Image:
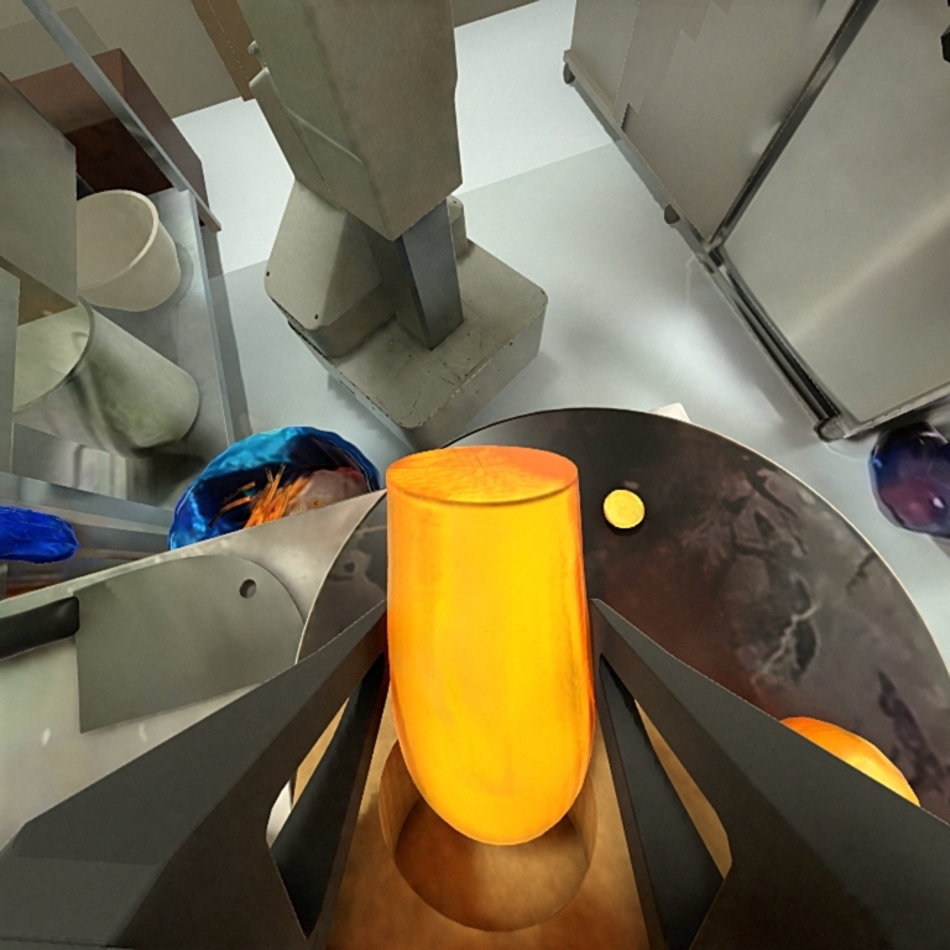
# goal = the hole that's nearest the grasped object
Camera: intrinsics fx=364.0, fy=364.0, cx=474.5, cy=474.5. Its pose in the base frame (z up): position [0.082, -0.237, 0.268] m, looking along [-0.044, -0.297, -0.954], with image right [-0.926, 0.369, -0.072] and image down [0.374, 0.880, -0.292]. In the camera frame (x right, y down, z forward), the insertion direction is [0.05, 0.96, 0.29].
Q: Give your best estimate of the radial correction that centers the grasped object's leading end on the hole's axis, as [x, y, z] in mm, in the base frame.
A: [4.2, 3.2, 6.7]

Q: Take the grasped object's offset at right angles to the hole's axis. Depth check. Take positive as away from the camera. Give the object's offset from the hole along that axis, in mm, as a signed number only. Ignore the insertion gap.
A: +8

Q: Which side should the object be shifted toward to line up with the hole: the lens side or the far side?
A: the lens side

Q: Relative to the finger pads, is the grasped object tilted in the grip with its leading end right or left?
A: right

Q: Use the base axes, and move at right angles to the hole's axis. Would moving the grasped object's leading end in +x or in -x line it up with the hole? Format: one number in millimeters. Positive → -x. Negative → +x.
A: -4

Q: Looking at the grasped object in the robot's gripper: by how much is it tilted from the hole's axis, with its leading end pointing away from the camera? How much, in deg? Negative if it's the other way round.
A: 1

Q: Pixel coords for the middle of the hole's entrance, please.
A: (484, 783)

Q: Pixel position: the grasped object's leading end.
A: (493, 754)

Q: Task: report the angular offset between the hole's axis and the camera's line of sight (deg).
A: 33°

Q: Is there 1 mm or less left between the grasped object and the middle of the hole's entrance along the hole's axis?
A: yes

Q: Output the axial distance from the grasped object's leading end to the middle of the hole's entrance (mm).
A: 0 mm

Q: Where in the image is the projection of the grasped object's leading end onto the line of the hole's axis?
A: (483, 782)

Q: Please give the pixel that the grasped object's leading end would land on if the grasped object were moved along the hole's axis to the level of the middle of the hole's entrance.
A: (493, 755)

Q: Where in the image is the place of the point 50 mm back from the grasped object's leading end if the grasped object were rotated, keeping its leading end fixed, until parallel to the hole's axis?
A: (488, 620)
